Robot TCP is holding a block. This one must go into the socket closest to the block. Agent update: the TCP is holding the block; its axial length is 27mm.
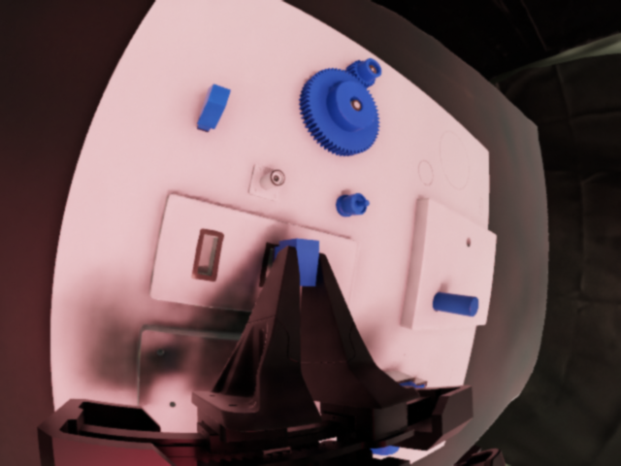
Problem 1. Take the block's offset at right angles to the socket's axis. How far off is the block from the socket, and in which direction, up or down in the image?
2.0 mm up
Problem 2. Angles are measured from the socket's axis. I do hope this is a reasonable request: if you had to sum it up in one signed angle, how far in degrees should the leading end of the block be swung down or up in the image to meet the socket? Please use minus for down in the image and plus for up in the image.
+5°
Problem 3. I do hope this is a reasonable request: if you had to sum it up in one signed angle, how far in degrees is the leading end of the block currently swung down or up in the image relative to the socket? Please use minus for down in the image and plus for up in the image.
-5°
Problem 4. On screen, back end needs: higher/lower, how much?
Lower, 5°
